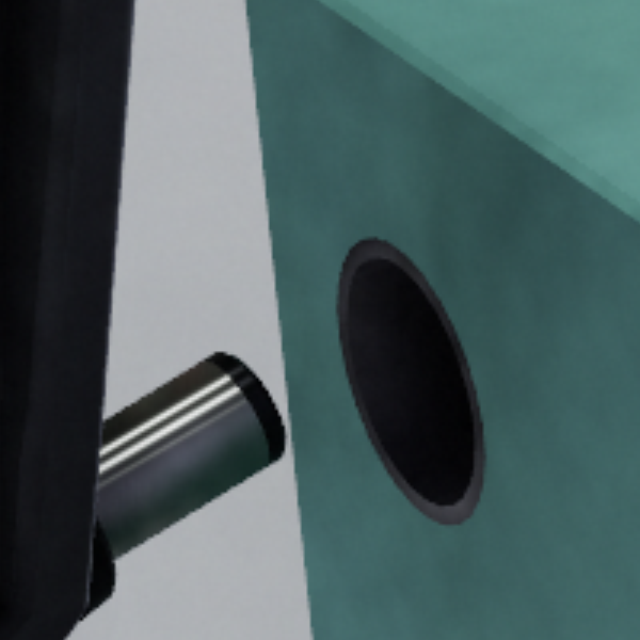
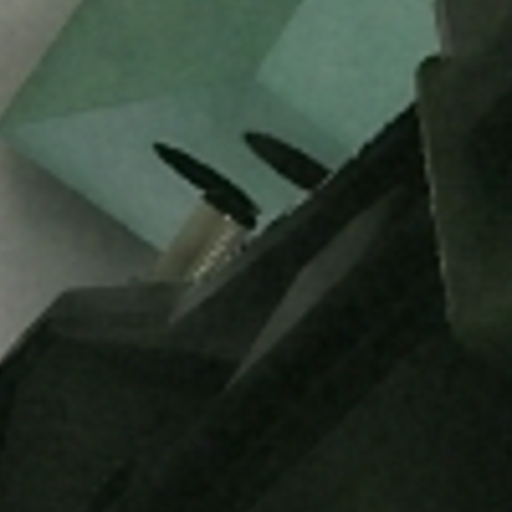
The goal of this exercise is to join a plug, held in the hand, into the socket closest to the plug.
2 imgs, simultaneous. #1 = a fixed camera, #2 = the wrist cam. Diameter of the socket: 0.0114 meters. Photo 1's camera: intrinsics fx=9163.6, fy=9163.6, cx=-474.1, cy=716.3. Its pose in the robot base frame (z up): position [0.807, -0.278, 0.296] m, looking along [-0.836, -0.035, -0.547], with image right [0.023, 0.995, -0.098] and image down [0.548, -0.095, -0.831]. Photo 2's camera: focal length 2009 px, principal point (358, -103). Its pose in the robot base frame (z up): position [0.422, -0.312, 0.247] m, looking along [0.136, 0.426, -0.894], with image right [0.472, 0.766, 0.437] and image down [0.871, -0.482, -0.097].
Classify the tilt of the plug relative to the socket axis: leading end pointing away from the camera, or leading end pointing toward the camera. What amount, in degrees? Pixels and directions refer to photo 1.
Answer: toward, 4 deg
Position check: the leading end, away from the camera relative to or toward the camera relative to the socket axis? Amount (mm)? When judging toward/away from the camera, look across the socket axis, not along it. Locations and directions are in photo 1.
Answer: away, 3.6 mm
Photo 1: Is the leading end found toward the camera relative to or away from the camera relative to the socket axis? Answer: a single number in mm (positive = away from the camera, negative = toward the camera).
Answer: 3.6
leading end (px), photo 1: (254, 401)
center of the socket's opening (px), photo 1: (410, 382)
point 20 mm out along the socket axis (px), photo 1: (3, 518)
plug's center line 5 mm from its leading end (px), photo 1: (161, 458)
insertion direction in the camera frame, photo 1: [0.90, -0.30, 0.30]
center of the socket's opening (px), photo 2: (305, 173)
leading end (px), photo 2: (233, 203)
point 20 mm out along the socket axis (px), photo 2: (181, 371)
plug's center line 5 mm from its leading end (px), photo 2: (201, 253)
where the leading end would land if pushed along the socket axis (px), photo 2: (269, 148)
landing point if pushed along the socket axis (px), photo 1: (369, 363)
